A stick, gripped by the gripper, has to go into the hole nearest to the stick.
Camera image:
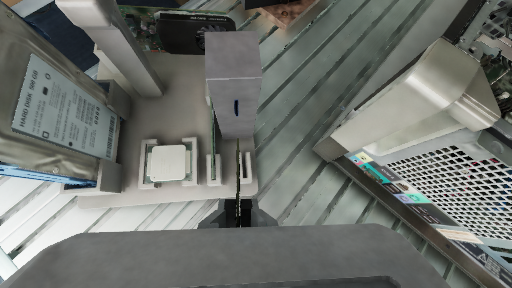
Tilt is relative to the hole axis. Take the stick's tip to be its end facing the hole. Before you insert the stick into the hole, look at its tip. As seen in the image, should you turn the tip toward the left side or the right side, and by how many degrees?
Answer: The left side, 4 degrees
